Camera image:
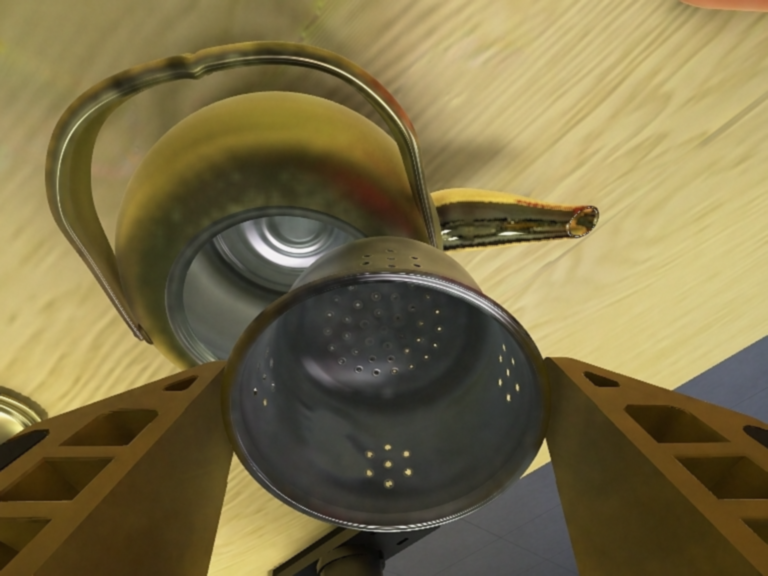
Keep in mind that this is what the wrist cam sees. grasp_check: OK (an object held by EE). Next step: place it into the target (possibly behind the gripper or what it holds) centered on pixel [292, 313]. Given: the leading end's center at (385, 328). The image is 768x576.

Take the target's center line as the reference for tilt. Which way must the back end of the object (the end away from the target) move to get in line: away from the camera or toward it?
Away from the camera

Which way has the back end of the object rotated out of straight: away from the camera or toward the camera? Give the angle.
Toward the camera, 9.3°

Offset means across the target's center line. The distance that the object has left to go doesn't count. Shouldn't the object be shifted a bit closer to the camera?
No

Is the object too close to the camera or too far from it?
Too close

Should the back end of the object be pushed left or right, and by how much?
Right, 8.6°

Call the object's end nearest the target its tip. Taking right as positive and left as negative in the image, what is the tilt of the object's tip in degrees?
8.6°

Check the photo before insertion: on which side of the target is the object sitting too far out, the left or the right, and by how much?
The right, 30.9 mm

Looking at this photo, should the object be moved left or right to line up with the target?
It should be moved left.

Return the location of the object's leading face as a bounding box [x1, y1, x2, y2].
[292, 240, 477, 401]

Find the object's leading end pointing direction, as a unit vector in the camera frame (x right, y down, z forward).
[-0.01, -0.40, 0.92]

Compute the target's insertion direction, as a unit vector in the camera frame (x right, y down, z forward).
[-0.16, -0.53, 0.83]

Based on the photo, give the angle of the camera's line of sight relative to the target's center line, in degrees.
35.9°

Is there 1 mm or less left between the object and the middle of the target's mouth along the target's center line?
No

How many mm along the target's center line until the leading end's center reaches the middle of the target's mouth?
15.8 mm

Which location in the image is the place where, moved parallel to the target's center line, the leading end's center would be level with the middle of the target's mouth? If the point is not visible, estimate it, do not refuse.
(378, 301)

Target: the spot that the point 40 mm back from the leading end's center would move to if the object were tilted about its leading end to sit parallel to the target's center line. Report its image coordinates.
(412, 431)
